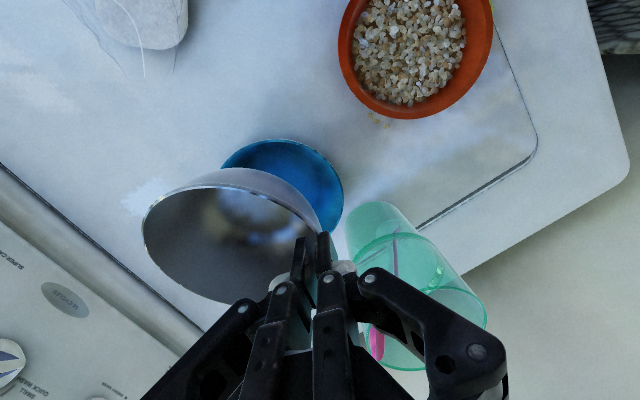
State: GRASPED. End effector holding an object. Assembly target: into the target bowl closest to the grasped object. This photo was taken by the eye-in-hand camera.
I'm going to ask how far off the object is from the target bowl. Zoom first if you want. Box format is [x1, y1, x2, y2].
[110, 20, 460, 370]
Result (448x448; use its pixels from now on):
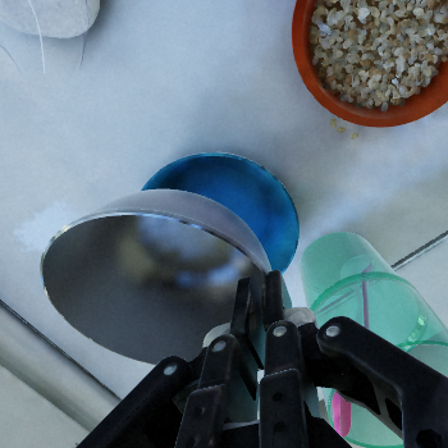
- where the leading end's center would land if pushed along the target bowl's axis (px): (191, 225)
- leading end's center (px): (187, 241)
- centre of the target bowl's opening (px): (217, 233)
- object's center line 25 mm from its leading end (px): (175, 270)
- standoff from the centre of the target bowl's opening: 26 mm
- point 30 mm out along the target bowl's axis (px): (214, 252)

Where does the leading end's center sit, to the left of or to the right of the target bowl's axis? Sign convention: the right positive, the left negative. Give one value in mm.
-17

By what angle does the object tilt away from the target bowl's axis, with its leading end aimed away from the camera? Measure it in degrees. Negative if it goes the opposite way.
-18

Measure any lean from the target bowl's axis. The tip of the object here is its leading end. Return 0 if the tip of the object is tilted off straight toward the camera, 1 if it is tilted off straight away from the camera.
0

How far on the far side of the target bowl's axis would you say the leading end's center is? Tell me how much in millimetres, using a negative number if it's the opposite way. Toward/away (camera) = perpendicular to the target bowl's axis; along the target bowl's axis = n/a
-2

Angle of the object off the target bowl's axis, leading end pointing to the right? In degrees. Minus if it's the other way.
5

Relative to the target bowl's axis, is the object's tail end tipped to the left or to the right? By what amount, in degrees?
5° left
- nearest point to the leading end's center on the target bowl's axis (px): (215, 250)
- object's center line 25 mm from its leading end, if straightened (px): (181, 260)
